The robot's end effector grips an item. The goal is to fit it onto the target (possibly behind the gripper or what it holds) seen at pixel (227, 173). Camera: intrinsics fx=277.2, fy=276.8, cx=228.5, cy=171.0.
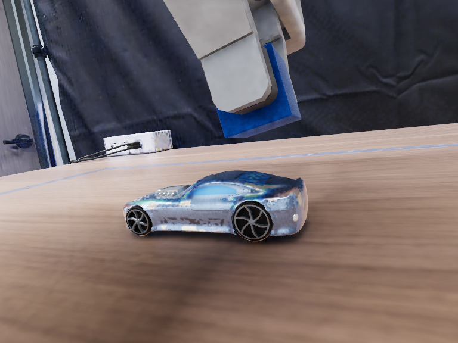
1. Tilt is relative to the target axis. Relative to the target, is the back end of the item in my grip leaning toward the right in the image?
No

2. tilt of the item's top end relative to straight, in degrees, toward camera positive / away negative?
-8°

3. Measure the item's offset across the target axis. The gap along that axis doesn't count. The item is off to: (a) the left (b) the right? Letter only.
b

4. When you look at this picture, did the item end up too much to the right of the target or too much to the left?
right
